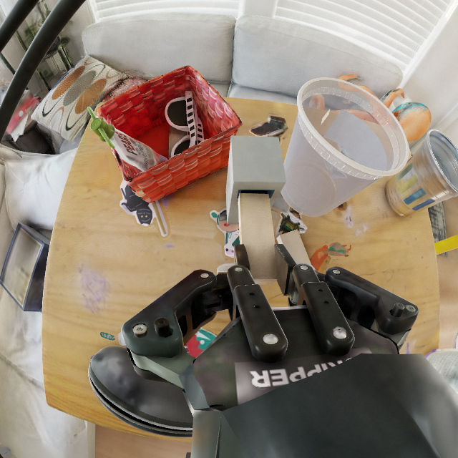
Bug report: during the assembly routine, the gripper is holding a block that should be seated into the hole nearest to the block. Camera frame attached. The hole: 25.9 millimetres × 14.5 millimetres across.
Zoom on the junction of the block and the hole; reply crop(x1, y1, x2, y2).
crop(170, 170, 310, 310)
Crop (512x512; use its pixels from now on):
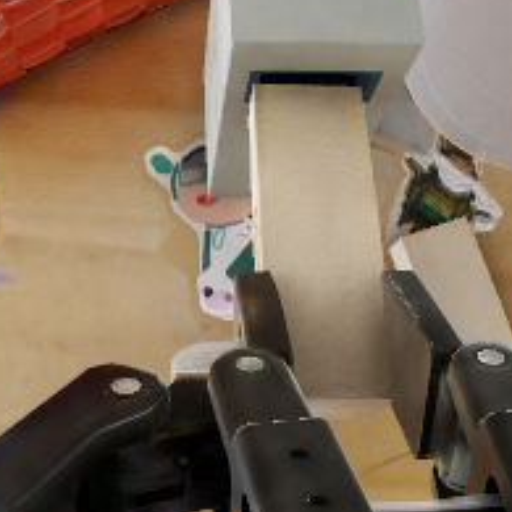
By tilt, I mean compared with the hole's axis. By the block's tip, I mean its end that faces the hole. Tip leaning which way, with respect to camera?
Away from the camera.
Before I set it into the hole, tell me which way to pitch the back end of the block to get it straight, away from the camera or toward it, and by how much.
Away from the camera by 13°
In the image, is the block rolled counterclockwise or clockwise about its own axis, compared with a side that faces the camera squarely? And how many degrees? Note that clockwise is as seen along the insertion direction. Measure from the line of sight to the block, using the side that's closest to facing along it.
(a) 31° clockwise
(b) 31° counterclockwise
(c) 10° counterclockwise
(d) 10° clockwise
d
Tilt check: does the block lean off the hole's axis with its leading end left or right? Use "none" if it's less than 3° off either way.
none
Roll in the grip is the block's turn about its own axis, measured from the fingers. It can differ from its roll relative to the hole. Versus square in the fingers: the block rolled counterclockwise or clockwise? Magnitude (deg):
0°
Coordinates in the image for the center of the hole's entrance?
[312, 87]
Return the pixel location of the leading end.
[303, 102]
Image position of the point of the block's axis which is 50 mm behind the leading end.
[319, 297]
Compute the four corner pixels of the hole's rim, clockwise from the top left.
[261, 73], [372, 74], [359, 100], [254, 100]
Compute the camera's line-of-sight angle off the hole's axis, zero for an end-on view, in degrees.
65°
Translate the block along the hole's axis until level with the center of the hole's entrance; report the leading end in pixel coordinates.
[302, 88]
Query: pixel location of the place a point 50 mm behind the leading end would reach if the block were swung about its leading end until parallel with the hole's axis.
[319, 312]
